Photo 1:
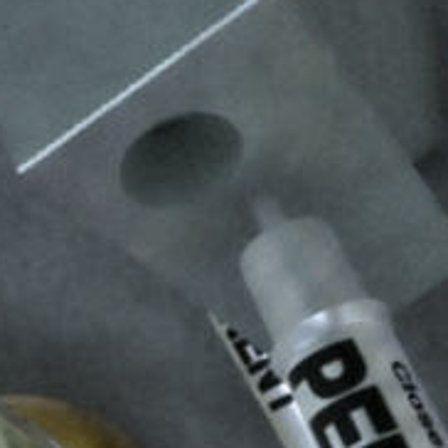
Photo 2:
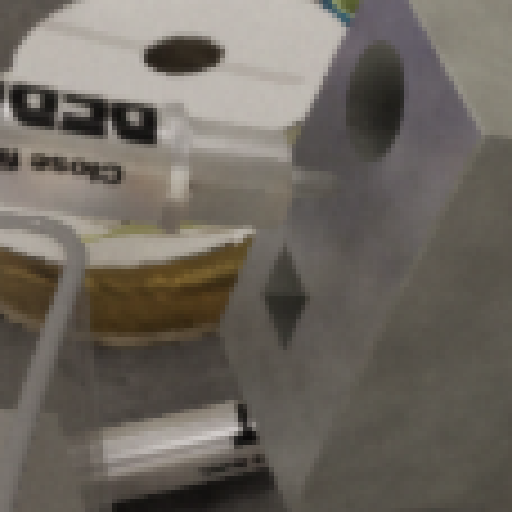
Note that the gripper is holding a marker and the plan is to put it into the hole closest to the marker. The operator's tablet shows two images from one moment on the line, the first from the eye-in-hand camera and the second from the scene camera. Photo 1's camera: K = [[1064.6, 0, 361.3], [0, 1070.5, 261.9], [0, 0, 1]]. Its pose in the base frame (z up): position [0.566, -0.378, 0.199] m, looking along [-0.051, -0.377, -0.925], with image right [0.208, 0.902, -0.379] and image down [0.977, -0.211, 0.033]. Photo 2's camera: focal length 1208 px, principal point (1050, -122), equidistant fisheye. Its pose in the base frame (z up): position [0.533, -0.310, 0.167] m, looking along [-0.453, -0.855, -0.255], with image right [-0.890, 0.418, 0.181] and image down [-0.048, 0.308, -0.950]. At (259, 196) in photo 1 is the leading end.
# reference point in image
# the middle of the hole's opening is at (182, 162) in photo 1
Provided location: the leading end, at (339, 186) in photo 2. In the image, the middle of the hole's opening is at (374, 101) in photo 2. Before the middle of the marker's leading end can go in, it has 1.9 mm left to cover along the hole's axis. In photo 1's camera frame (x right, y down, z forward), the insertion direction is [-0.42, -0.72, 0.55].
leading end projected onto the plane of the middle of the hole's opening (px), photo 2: (353, 188)
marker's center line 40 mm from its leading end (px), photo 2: (10, 143)
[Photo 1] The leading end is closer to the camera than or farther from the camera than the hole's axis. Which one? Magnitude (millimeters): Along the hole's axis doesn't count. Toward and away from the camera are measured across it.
farther, 9 mm
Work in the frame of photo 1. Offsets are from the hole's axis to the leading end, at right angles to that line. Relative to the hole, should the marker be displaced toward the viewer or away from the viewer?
Toward the viewer
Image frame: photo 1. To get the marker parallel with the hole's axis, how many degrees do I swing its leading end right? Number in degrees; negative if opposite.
-1.5
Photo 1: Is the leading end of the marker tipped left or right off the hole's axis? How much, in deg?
right, 1.5°
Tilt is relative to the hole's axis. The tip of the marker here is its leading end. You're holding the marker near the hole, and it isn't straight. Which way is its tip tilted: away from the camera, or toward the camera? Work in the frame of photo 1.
toward
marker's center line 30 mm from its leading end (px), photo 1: (365, 410)
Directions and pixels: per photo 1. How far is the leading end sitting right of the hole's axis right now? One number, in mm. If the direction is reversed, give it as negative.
6
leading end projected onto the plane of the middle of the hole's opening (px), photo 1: (253, 185)
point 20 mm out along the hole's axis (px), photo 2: (221, 72)
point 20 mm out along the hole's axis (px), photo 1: (248, 295)
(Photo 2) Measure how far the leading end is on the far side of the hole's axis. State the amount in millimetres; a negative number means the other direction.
3
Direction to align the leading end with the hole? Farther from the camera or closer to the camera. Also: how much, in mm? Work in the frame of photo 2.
closer, 3 mm
